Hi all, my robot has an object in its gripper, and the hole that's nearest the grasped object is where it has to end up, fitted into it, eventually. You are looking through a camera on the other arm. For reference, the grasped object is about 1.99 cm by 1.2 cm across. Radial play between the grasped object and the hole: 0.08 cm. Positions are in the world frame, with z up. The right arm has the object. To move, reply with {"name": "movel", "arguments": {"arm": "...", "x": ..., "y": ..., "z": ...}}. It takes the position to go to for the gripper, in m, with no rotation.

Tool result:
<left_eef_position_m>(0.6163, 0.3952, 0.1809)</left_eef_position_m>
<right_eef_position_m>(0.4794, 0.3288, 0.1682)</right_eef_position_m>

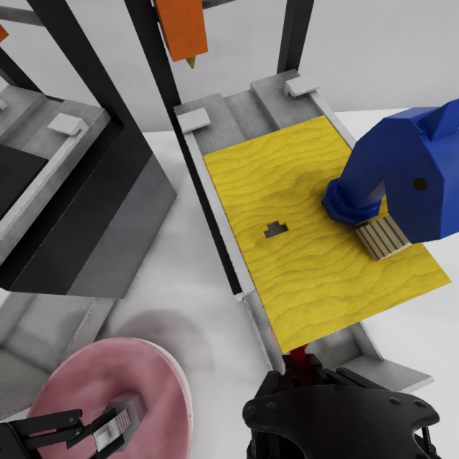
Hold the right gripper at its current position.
{"name": "movel", "arguments": {"arm": "right", "x": 0.4794, "y": 0.3288, "z": 0.1682}}
